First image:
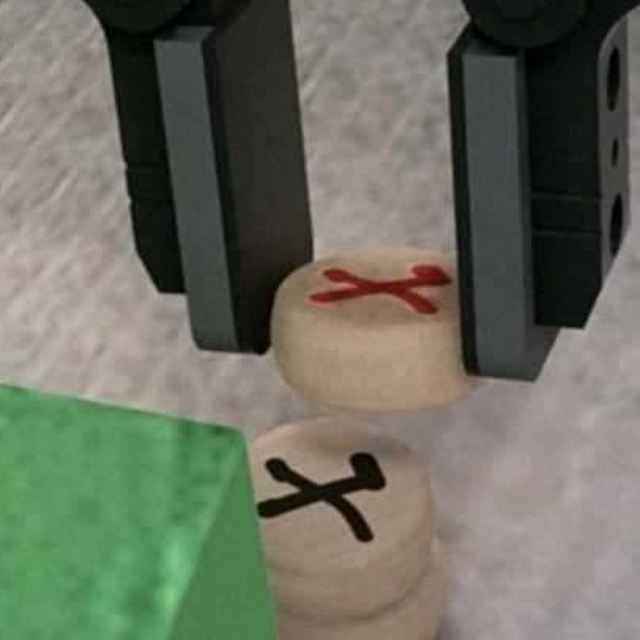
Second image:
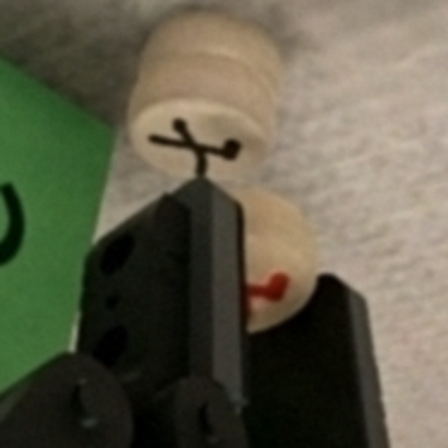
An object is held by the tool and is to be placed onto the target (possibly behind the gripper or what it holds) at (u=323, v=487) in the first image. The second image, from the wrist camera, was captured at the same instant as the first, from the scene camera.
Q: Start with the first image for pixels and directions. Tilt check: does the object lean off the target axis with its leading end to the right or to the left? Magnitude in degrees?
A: 1.5° left
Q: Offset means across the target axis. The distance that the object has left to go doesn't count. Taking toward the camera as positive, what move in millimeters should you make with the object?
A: 1.6 mm
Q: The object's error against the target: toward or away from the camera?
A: Away
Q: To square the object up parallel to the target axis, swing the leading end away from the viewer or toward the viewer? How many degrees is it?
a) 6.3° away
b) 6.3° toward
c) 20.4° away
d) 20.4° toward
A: c
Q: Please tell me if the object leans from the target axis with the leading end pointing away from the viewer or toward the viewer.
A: Toward
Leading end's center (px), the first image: [388, 370]
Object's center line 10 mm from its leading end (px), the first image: [384, 285]
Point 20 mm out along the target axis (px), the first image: [311, 361]
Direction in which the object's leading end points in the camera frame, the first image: [0.08, 0.93, 0.36]
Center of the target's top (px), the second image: [198, 145]
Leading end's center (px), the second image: [235, 240]
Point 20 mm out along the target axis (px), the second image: [183, 250]
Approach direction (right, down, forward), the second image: [0.12, -0.89, 0.45]
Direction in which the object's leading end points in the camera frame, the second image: [-0.07, -0.71, 0.70]
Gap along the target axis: 1.61 cm
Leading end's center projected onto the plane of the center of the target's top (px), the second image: [245, 157]
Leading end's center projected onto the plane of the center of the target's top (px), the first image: [394, 472]
